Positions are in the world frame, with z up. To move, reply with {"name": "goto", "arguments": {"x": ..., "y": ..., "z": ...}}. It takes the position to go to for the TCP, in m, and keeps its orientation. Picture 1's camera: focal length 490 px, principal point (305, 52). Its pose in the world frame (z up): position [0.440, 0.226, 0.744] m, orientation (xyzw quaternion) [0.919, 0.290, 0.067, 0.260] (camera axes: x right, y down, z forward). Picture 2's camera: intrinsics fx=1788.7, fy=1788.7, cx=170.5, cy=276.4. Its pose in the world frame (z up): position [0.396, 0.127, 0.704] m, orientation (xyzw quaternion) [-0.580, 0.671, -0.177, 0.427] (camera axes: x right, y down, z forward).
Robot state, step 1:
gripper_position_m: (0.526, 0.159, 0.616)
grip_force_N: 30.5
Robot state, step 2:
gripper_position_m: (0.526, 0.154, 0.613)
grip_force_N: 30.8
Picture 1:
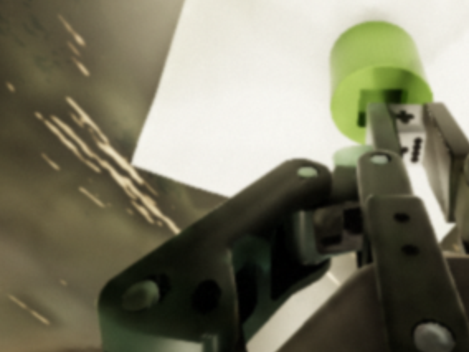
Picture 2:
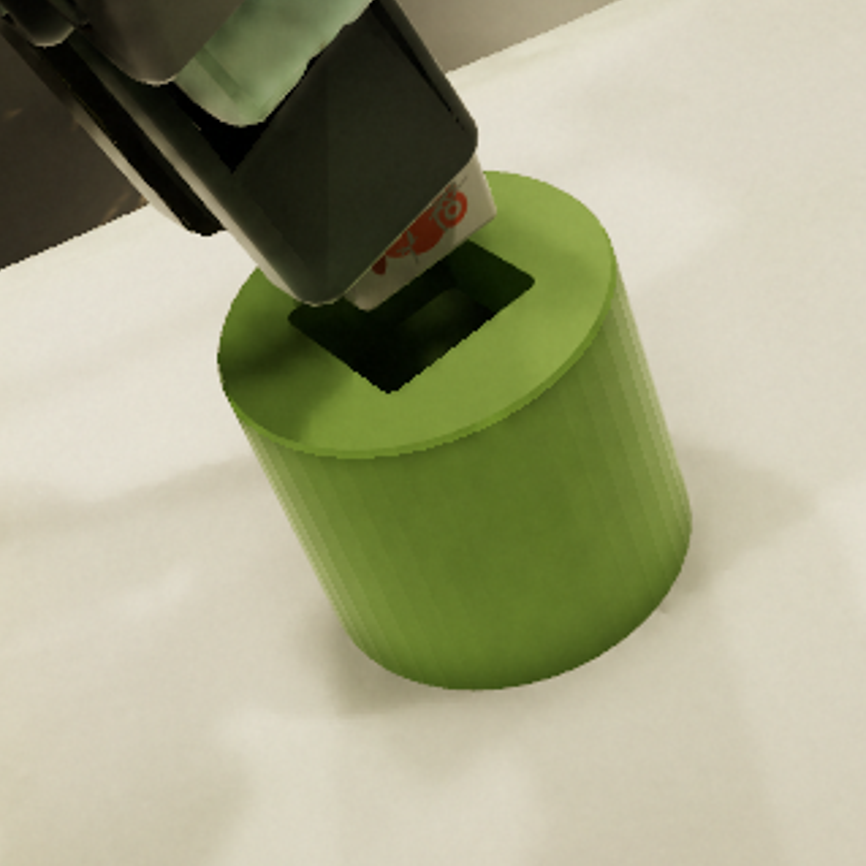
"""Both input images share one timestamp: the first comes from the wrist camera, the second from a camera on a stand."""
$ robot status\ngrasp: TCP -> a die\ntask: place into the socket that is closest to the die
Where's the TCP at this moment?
(0.526, 0.154, 0.613)
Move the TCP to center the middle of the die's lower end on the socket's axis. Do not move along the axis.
{"name": "goto", "arguments": {"x": 0.519, "y": 0.153, "z": 0.613}}
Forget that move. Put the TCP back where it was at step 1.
{"name": "goto", "arguments": {"x": 0.526, "y": 0.159, "z": 0.616}}
